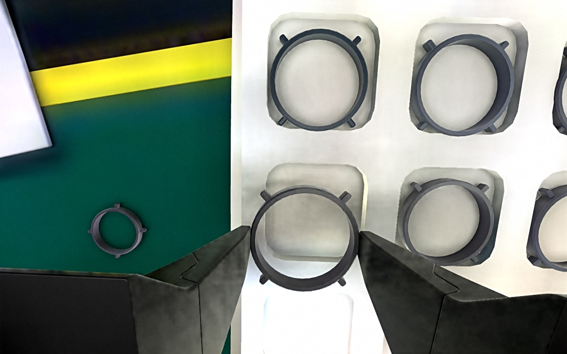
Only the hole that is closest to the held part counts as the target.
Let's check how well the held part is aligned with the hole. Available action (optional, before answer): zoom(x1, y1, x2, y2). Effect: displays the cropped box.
zoom(190, 110, 420, 340)
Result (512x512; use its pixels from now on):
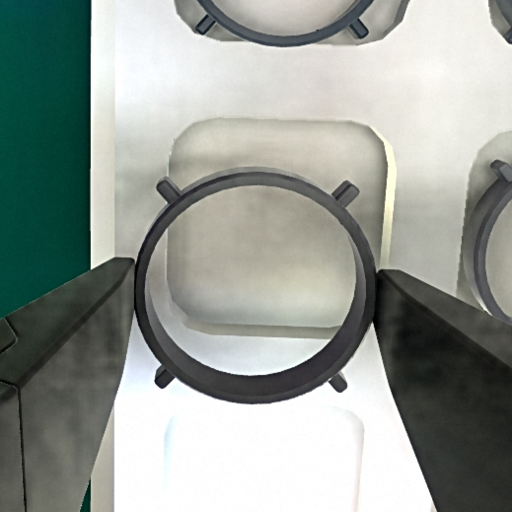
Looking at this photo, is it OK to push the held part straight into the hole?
Not yet. Shift the held part 8.1 mm right and 2.4 mm closer to the camera. Then push it straight in.
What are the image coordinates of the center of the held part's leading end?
(252, 278)
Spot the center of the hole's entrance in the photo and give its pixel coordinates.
(277, 230)
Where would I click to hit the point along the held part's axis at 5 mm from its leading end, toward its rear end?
(254, 288)
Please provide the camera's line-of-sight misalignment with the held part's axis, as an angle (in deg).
22 deg
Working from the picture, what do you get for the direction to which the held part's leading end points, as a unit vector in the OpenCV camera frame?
[0.00, -0.14, 0.99]
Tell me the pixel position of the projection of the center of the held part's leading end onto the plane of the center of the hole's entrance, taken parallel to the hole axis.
(246, 249)
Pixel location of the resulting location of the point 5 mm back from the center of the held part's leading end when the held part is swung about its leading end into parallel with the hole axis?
(254, 288)
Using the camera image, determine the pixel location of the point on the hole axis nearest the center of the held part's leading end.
(288, 257)
